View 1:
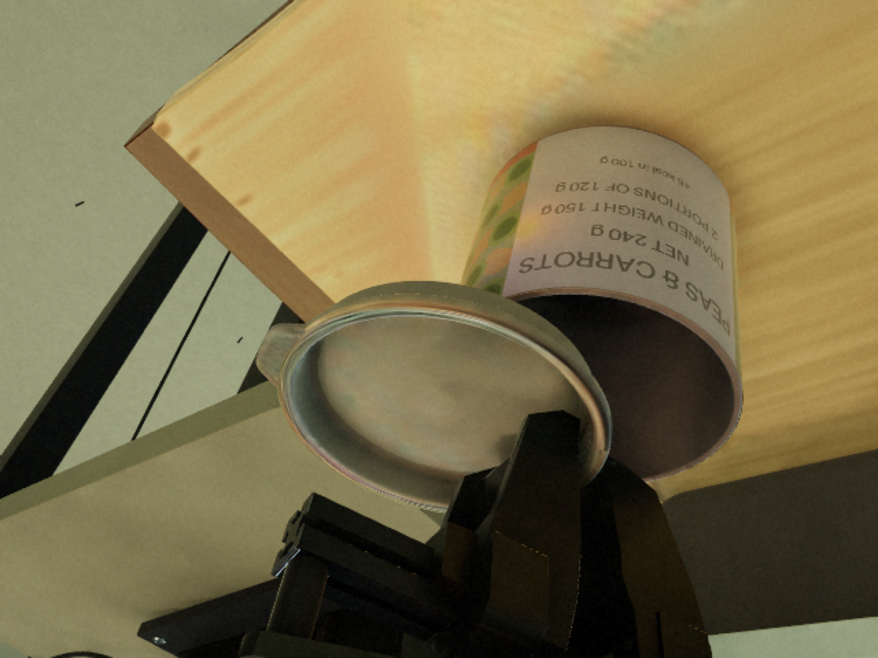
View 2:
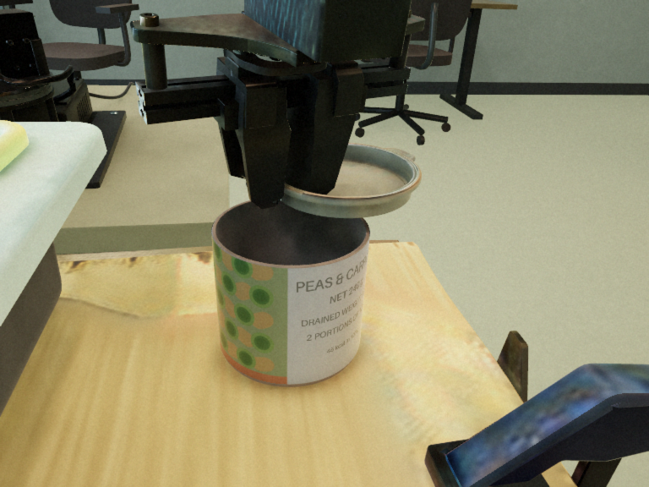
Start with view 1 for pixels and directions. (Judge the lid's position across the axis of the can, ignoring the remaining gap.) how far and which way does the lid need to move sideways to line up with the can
27.4 mm right

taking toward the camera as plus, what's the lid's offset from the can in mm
+6.5 mm
